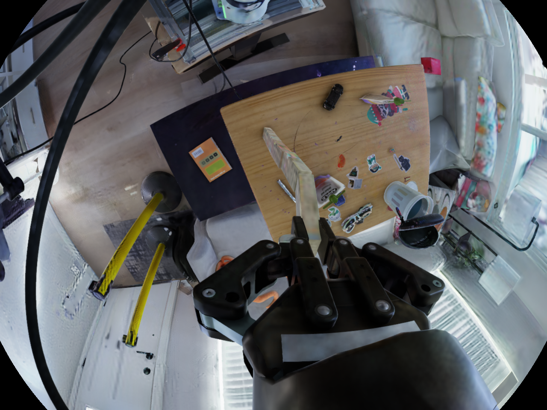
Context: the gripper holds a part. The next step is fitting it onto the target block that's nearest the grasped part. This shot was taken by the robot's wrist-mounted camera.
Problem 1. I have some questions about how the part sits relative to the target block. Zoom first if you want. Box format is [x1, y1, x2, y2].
[250, 110, 370, 230]
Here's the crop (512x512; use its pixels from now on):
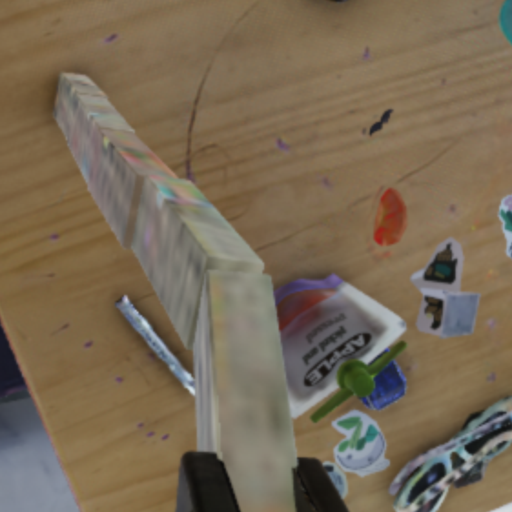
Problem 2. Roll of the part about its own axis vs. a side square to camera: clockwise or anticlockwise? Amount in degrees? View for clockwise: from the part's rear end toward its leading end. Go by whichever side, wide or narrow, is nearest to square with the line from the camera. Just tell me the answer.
Clockwise, 12°
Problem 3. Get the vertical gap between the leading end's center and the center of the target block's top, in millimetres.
7 mm
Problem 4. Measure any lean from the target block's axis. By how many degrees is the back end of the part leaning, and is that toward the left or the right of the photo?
11°, toward the left.
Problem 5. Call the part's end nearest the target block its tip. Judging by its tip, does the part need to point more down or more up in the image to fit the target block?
down
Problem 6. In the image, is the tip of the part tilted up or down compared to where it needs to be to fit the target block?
up
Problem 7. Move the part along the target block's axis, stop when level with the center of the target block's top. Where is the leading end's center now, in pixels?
(222, 300)
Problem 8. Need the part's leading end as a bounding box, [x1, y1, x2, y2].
[192, 268, 271, 353]
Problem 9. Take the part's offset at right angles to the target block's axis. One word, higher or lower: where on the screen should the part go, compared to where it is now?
lower
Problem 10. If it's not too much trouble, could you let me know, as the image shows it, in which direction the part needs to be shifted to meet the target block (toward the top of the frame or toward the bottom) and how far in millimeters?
Toward the bottom of the frame, 2 mm
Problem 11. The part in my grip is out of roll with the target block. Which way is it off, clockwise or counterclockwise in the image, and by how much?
Counterclockwise, by 8°.
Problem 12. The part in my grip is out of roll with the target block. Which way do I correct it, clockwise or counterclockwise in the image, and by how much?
Clockwise, by 8°.
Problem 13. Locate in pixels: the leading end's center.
(230, 312)
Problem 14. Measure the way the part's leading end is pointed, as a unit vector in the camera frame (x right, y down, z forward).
[0.04, -0.73, 0.69]
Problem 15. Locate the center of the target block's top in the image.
(225, 307)
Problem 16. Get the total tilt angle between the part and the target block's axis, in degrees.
21°
